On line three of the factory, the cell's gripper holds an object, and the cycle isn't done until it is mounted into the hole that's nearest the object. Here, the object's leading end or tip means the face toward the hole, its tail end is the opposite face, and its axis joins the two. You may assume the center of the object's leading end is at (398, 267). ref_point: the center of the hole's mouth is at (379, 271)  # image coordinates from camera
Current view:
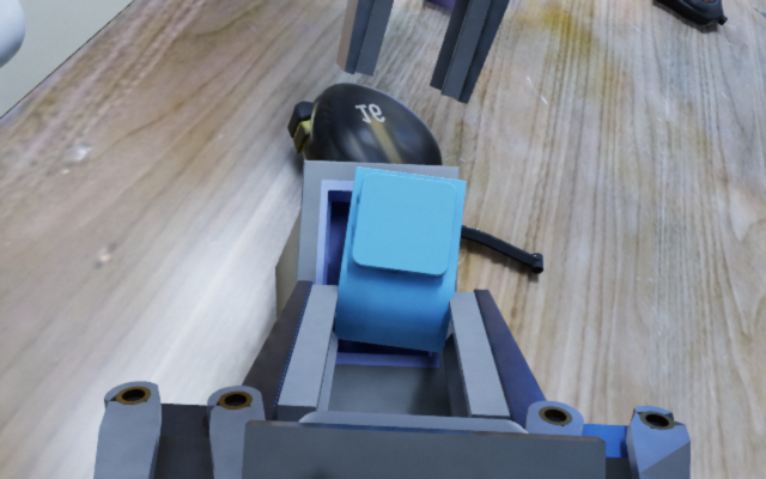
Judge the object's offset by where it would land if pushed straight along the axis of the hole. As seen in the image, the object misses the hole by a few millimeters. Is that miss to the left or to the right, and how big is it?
To the right, 6 mm
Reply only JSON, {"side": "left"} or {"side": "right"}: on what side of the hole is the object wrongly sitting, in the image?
{"side": "right"}
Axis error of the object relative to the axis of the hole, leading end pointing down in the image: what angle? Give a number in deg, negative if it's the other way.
1
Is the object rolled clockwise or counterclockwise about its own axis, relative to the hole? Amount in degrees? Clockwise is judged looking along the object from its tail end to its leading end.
Clockwise, 5 degrees
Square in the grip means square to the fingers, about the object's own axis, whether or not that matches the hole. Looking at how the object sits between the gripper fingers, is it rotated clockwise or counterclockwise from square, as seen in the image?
Clockwise
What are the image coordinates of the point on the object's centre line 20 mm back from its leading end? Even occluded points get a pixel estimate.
(400, 254)
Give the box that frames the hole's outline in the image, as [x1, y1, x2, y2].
[318, 189, 436, 356]
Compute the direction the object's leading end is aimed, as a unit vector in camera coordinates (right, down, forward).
[-0.01, 0.22, 0.98]
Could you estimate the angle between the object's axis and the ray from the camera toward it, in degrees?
10 degrees
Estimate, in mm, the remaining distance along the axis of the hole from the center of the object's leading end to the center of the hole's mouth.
Hard to tell from nearly end-on: about 0 to 19 mm. A look from the side would settle it.
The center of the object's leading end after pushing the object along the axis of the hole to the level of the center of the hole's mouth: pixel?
(398, 267)
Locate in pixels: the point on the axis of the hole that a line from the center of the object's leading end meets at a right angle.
(379, 270)
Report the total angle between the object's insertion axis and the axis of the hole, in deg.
1 degree
